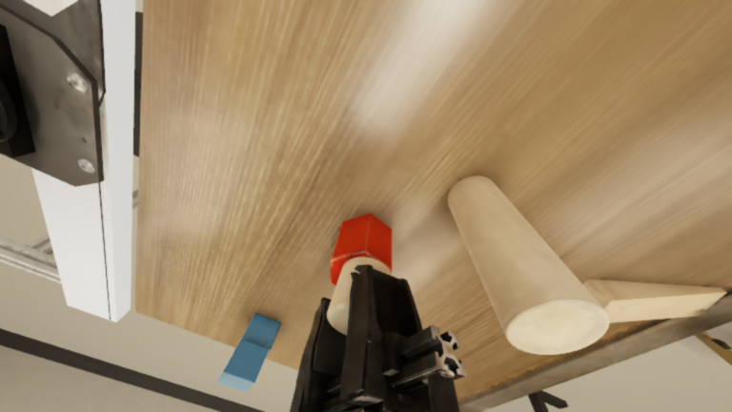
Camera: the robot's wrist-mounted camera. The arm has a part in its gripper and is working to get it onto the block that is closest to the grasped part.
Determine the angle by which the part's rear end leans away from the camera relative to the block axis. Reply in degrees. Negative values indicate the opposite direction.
2
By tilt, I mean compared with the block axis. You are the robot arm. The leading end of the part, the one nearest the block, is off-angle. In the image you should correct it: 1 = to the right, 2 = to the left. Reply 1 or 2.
2
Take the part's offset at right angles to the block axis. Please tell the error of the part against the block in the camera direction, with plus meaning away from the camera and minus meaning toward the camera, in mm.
-9.1 mm
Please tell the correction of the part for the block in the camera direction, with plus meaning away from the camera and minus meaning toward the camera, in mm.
+9.1 mm
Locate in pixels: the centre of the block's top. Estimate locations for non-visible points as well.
[359, 276]
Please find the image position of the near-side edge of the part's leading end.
[369, 256]
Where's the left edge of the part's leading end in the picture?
[342, 269]
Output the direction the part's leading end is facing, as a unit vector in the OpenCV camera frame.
[0.18, -0.54, 0.82]
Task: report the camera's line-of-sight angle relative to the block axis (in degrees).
49
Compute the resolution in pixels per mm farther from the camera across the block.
1.1
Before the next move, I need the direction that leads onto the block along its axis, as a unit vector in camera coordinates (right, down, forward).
[0.09, -0.53, 0.85]
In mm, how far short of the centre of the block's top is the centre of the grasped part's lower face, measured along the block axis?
5.8 mm
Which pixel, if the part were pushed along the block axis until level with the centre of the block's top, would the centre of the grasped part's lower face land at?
[367, 267]
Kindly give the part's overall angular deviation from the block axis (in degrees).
5
